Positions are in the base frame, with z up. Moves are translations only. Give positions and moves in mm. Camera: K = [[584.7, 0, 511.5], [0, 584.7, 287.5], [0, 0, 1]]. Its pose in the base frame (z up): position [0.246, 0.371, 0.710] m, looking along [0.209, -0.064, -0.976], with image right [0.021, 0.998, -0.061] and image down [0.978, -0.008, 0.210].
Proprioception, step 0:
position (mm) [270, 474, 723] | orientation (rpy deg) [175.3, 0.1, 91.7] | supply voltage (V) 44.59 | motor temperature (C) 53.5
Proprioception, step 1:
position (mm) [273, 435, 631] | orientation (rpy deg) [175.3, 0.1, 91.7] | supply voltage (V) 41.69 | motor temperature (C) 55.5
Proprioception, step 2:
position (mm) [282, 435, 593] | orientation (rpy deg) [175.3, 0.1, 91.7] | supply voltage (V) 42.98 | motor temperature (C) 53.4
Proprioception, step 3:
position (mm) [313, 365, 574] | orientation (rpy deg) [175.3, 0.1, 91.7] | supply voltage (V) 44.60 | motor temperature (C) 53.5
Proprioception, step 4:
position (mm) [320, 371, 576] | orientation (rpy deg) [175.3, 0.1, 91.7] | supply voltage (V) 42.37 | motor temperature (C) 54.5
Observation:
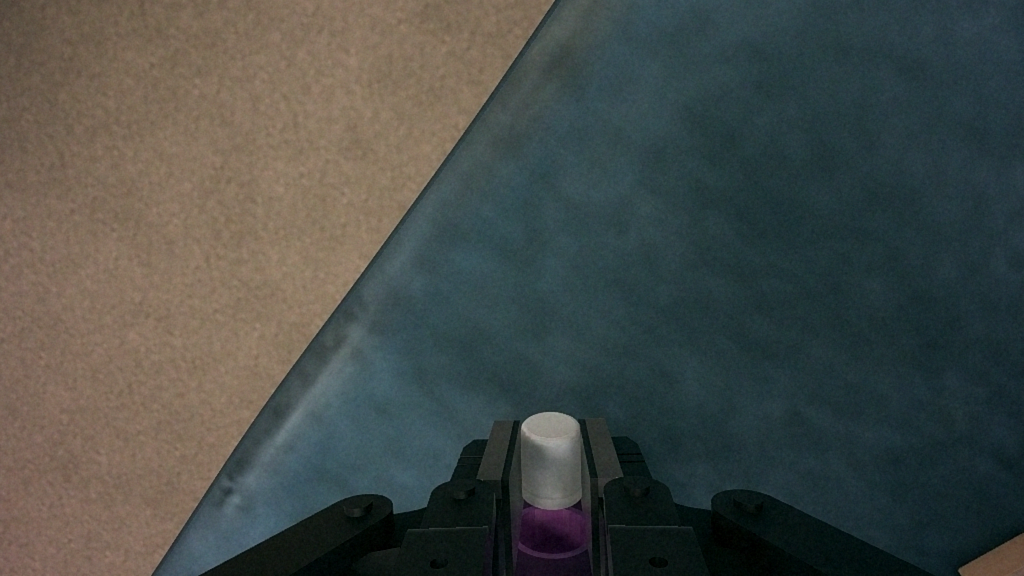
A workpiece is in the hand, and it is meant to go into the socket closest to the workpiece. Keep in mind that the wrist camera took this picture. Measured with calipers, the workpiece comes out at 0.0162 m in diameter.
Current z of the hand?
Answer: 576 mm
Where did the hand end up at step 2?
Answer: [282, 435, 593]
